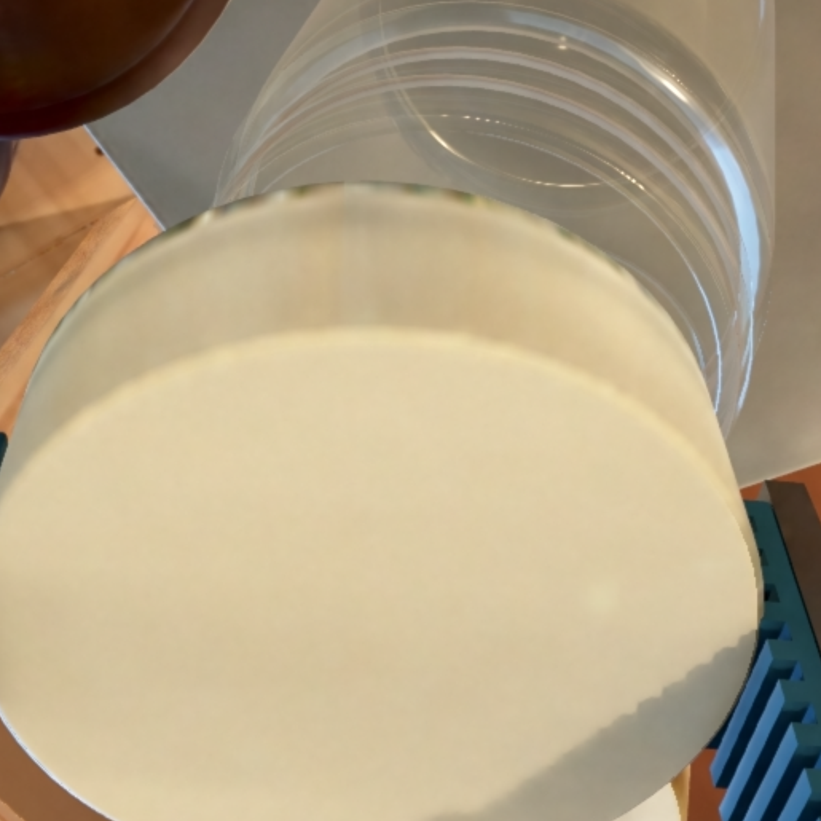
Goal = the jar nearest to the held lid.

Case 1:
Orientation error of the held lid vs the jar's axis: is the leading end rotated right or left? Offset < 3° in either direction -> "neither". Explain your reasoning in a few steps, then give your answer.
Leading end at [371, 489]
20 mm back along its center line: [371, 656]
If it were straight, that would be at [314, 652]
The difference has a component of 55.7 px right
At about 12.83 px/mm, that's 55.7 / 12.83 = 4.3 mm
Its back end leans asin(4.3 / 20) = 12° that way, so its leading end points left
Final answer: left

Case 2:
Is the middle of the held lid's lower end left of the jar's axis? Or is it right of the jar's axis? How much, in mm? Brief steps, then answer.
Leading end at [371, 489], jar at [455, 372]
Gap along the axis ≈ 19.4 mm
Pushed straight on, it lands at [414, 365]
Its miss has a component of 40.9 px left
Scale that way ≈ 10.04 px/mm
Offset = 40.9 / 10.04 = 4.1 mm
Final answer: 4.1 mm left

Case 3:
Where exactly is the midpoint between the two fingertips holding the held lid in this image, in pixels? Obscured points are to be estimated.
[371, 527]

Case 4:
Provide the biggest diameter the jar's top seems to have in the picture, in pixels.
563

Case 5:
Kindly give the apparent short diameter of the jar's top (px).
453

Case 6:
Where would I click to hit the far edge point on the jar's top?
[390, 561]
